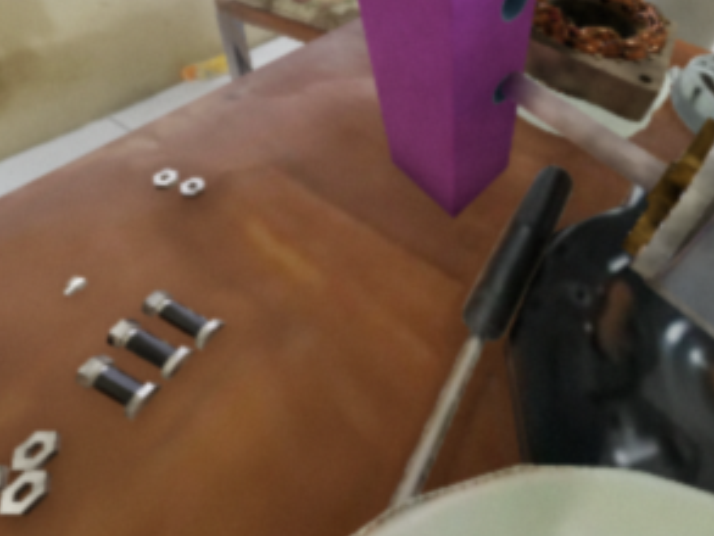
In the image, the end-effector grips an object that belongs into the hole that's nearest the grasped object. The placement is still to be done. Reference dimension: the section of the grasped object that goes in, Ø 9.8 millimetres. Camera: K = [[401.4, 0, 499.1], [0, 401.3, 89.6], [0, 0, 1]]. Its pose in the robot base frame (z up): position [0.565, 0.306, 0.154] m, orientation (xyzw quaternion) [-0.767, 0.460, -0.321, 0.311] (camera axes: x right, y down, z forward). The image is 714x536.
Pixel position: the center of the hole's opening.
[504, 88]
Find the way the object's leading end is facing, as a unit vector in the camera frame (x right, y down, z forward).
[-0.76, -0.51, 0.41]
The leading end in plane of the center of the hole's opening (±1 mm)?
yes
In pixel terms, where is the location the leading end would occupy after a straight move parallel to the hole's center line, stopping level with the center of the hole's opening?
[509, 81]
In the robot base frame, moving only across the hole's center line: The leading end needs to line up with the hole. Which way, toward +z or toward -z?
-z
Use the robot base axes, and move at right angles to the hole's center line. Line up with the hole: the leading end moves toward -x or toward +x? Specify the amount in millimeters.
1.7 mm -x
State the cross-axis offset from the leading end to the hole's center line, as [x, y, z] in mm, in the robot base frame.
[-1.7, 0.5, -2.3]
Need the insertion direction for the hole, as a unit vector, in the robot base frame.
[0.30, 0.95, 0.00]
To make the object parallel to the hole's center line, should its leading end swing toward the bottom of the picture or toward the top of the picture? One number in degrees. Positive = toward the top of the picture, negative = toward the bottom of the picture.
0.5
